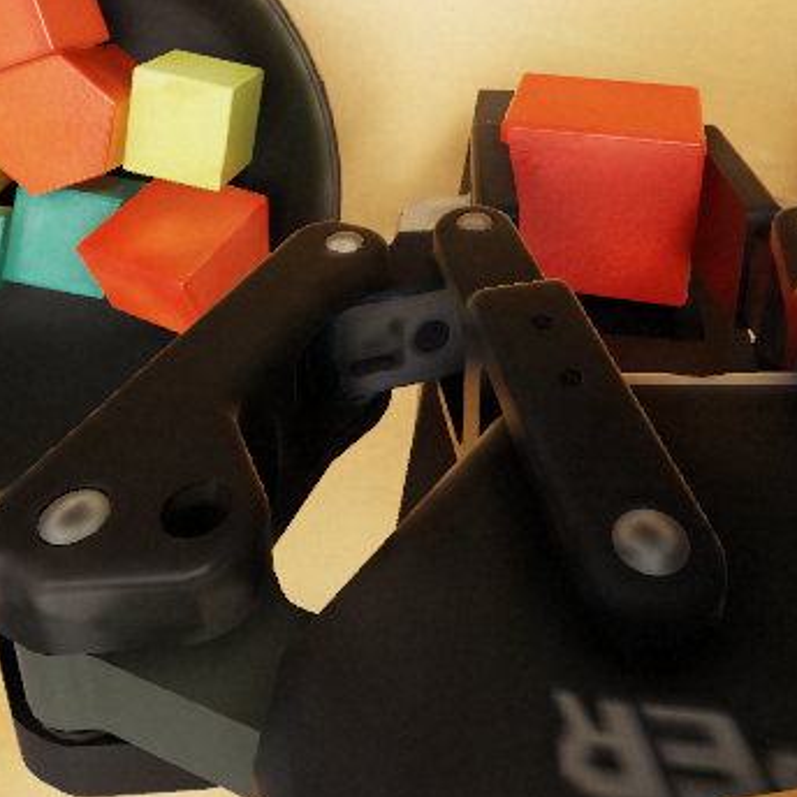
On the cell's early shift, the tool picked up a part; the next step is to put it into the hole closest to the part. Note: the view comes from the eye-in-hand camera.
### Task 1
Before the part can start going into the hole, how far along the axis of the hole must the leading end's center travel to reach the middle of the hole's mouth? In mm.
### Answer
4.9 mm
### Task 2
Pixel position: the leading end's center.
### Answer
[594, 258]
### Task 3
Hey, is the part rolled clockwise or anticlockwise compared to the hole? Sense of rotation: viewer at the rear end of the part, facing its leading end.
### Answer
clockwise
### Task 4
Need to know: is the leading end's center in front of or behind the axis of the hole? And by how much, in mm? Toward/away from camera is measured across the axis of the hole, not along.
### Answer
behind, 0.8 mm
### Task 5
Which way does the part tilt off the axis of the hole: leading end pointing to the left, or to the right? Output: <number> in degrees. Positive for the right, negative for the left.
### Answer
1
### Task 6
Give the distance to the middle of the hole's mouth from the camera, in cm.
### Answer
17.9 cm
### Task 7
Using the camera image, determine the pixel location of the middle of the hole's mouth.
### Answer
[592, 279]
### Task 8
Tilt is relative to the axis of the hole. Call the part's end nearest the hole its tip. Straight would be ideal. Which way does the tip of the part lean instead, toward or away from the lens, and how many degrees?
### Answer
Toward the lens, 4°
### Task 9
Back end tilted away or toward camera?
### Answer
away
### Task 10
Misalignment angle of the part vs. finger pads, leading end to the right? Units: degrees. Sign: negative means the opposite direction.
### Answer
1
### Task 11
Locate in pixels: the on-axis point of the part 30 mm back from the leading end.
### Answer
[603, 128]
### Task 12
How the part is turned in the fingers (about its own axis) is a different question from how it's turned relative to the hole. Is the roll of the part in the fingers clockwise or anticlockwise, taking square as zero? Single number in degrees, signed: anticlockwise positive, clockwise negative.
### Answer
-13
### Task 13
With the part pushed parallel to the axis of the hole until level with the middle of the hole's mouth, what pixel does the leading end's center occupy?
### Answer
[592, 277]
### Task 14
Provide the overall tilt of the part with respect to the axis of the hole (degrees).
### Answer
4°
